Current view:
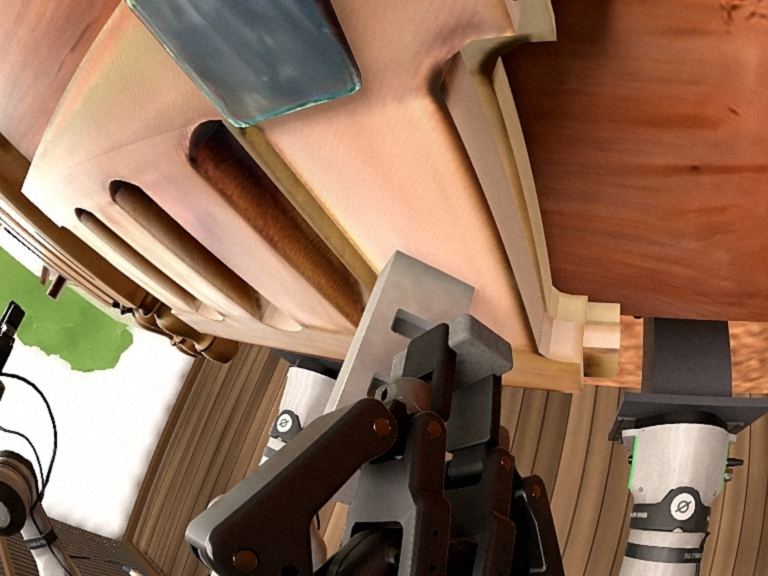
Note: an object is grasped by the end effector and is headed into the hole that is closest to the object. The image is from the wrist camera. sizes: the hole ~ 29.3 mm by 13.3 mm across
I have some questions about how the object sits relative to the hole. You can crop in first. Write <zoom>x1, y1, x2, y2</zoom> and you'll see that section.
<zoom>340, 280, 560, 500</zoom>
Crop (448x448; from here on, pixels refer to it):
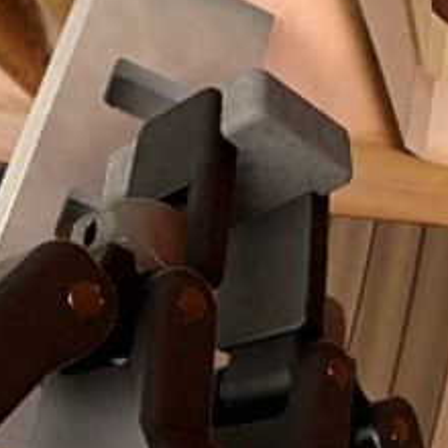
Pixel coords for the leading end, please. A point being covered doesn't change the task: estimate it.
(152,208)
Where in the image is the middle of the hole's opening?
(117,234)
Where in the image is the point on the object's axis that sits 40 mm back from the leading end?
(301,127)
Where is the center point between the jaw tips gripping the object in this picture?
(234,143)
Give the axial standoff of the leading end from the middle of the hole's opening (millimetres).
26 mm
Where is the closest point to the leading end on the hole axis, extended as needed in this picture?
(158,219)
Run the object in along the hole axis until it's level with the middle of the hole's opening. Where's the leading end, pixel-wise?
(112,224)
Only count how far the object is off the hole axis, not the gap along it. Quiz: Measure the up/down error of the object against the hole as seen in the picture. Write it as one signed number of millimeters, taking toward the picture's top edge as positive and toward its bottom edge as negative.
+3 mm
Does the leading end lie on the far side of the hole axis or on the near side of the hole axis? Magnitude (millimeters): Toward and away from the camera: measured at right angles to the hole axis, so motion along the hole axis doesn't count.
0 mm
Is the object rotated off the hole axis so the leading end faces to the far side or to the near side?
Near side
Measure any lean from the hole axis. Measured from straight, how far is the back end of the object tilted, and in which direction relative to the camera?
25°, away from the camera
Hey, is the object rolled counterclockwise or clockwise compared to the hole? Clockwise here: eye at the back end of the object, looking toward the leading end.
Counterclockwise
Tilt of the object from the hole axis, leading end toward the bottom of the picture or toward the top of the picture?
Down
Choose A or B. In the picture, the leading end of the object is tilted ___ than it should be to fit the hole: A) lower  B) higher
A
